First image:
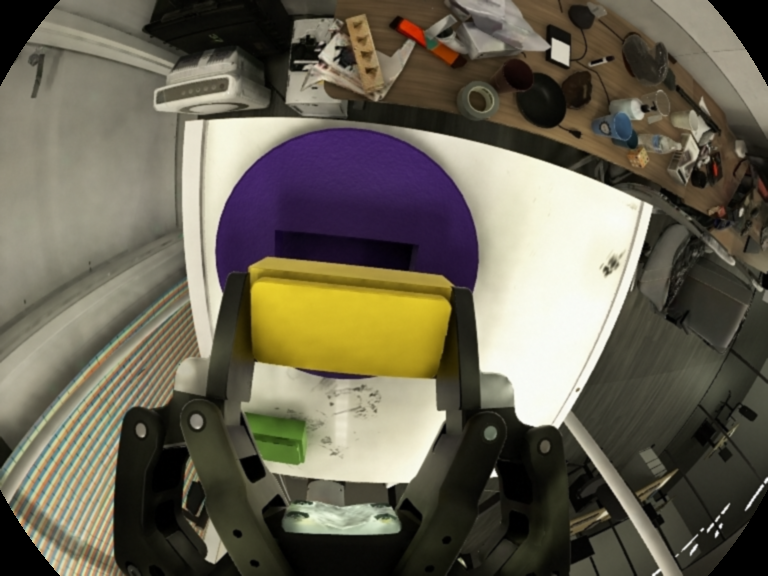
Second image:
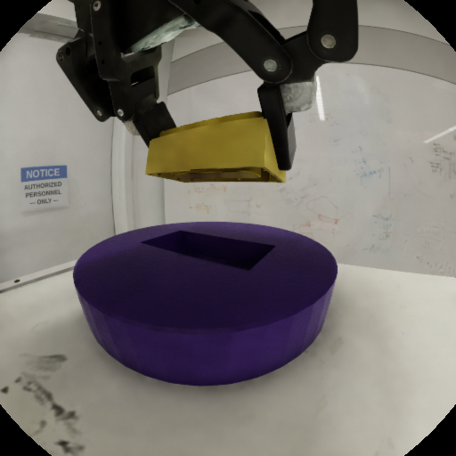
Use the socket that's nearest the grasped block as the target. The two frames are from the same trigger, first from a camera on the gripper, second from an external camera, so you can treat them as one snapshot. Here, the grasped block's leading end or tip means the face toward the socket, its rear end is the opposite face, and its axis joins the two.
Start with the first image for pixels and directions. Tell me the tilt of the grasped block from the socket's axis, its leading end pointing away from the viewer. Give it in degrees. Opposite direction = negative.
+9
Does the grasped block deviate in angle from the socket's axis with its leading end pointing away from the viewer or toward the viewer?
away
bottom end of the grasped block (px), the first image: (350, 308)
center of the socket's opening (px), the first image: (343, 272)
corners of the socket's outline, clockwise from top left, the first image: (275, 230), (419, 244), (406, 311), (274, 298)
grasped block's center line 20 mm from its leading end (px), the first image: (348, 329)
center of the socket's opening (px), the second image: (204, 244)
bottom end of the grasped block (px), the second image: (211, 176)
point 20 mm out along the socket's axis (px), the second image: (203, 206)
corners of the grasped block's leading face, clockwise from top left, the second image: (144, 174), (264, 166), (285, 183), (184, 182)
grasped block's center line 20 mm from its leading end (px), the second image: (215, 137)
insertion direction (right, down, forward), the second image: [-0.01, 0.98, 0.22]
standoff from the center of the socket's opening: 35 mm
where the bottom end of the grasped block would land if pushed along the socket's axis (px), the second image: (212, 246)
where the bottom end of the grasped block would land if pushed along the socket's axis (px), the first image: (354, 273)
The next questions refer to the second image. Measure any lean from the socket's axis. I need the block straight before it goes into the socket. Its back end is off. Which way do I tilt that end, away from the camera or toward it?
Toward the camera.
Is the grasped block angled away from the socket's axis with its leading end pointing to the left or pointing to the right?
left
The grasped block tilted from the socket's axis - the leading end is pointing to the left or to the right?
left
